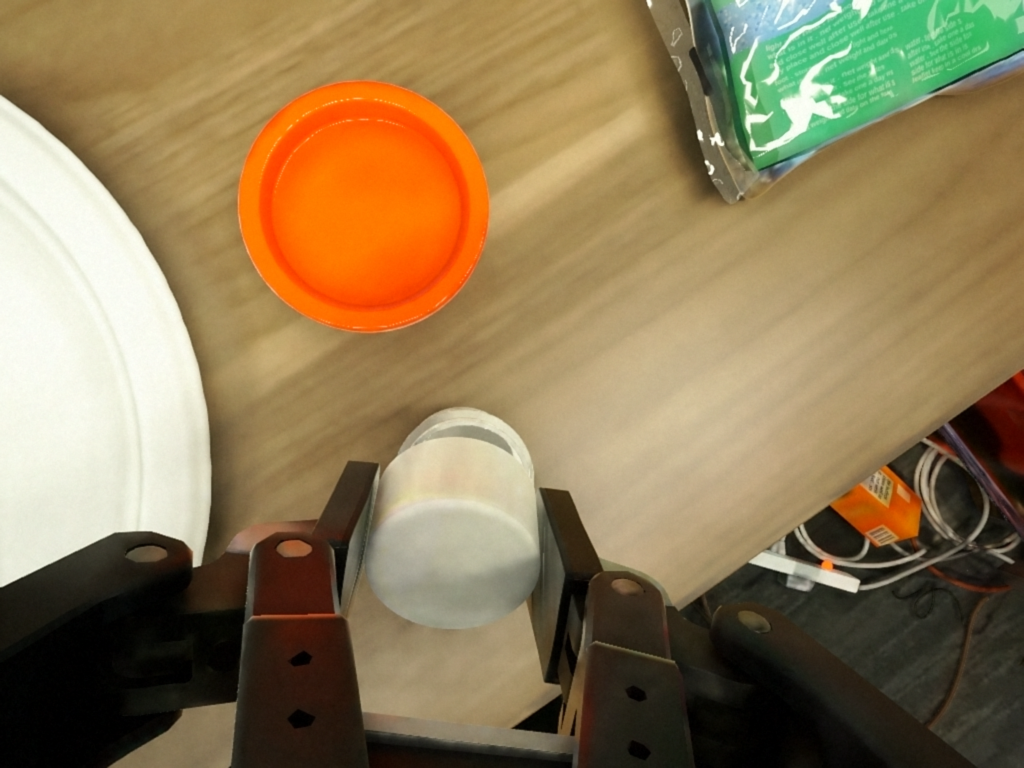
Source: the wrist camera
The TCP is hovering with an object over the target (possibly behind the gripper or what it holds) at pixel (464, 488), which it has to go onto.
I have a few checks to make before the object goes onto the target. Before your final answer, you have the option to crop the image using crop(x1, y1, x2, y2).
crop(300, 350, 600, 650)
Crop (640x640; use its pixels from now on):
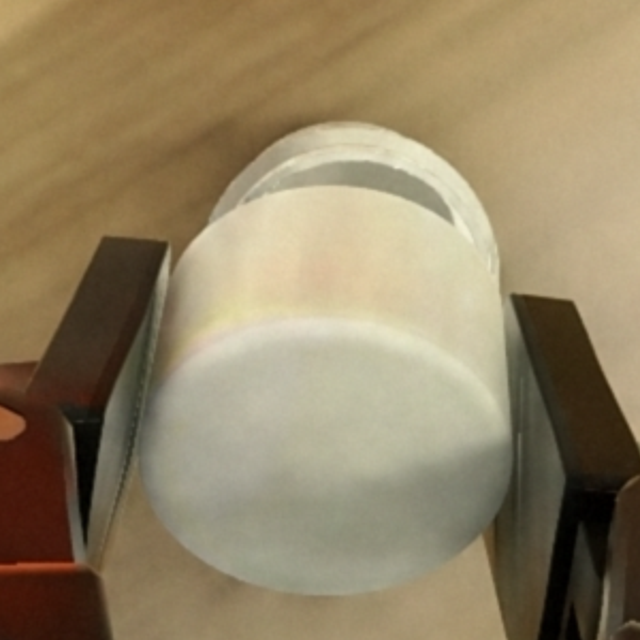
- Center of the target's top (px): (351,294)
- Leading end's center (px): (334,323)
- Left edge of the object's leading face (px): (162,321)
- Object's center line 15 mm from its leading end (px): (327,434)
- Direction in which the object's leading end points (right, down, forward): [-0.03, -0.51, 0.86]

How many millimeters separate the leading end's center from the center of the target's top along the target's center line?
Hard to tell when looking along the axis: roughly 0 to 15 mm. A side view would help.
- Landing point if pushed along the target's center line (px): (333,309)
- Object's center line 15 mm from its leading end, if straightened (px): (334,351)
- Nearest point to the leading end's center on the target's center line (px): (352,307)

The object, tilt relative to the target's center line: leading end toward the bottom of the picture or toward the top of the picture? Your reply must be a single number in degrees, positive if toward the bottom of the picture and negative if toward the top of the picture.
-31

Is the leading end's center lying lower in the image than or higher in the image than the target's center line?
Lower

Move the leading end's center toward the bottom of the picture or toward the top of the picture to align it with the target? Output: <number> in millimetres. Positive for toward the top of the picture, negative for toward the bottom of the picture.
1.5

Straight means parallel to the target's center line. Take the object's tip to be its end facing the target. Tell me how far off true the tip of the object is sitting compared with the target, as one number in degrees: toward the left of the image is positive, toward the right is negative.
-2°

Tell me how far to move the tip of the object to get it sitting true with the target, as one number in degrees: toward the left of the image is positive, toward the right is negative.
2°

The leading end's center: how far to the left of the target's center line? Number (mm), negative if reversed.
1.8

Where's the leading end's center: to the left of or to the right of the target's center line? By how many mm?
1.8 mm left
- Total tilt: 31°
